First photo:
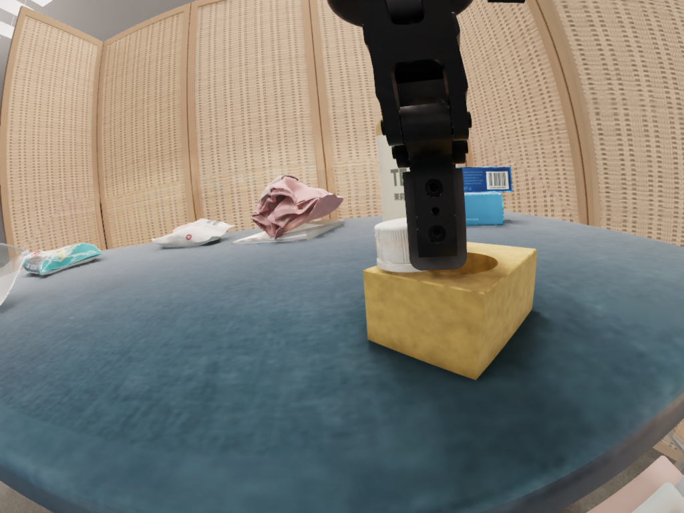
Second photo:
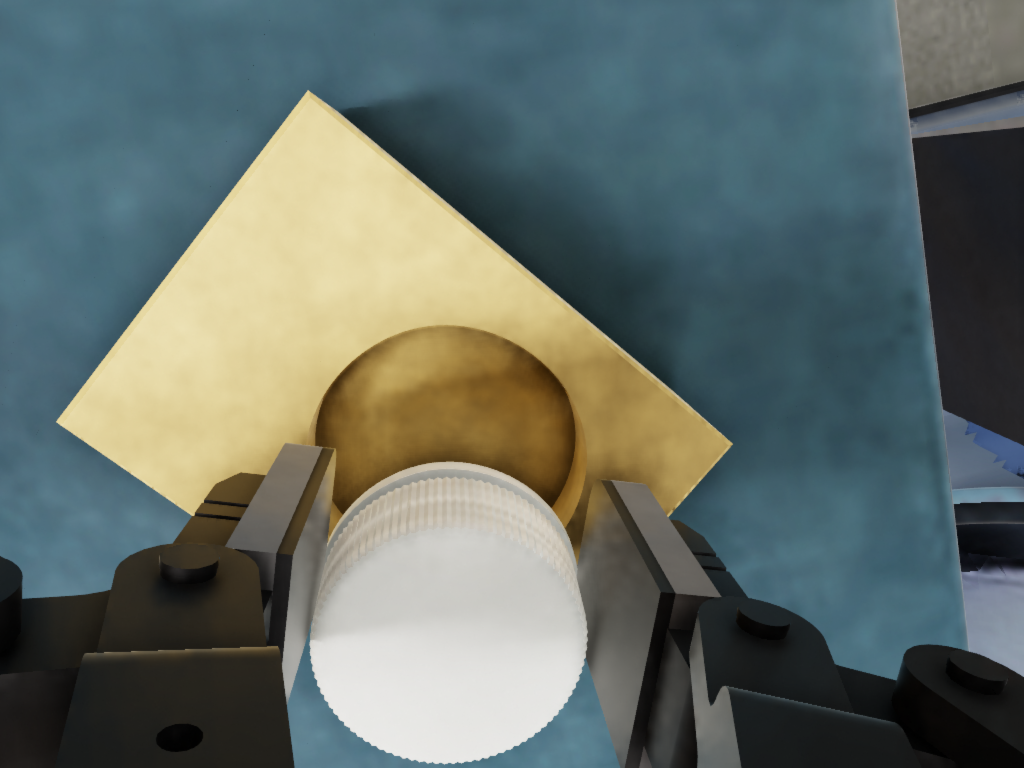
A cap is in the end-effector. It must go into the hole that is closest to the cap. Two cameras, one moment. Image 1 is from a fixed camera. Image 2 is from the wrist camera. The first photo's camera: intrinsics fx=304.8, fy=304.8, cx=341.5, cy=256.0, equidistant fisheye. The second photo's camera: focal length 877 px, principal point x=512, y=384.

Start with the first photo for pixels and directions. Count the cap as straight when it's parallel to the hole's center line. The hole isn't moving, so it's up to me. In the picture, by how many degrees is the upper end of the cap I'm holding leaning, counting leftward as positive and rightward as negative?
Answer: 4°
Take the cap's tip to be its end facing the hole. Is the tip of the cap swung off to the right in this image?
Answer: Yes.
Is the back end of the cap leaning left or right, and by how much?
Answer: Left, 4°
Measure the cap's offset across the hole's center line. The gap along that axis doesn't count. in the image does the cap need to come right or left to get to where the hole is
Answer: right
